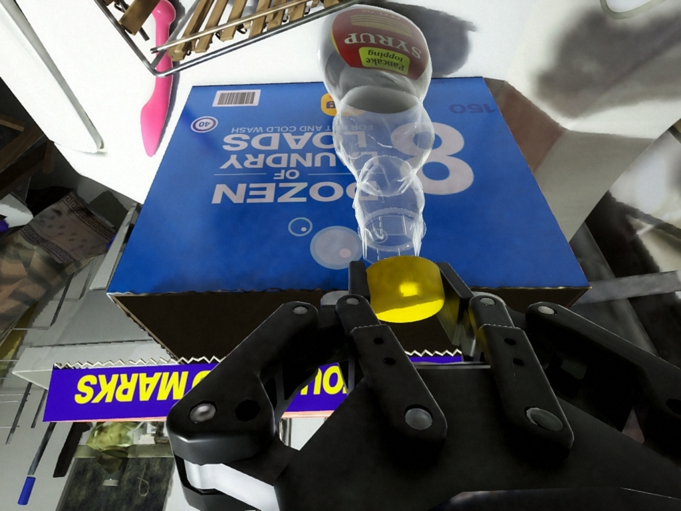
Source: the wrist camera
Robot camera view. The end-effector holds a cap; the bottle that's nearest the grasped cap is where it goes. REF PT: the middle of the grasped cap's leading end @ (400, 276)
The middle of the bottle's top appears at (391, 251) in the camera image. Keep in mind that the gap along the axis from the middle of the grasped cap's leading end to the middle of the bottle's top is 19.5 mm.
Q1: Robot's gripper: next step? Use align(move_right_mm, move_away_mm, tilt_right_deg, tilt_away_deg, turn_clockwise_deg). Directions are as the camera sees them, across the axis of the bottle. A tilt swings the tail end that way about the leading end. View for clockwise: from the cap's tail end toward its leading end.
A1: align(-2.8, 6.5, -1, 0, 0)
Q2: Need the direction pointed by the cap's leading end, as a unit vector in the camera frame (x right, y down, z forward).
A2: [-0.02, -0.81, 0.58]
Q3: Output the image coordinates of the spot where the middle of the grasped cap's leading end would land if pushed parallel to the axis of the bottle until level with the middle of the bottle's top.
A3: (396, 243)
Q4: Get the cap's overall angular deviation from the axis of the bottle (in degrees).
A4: 0.7°
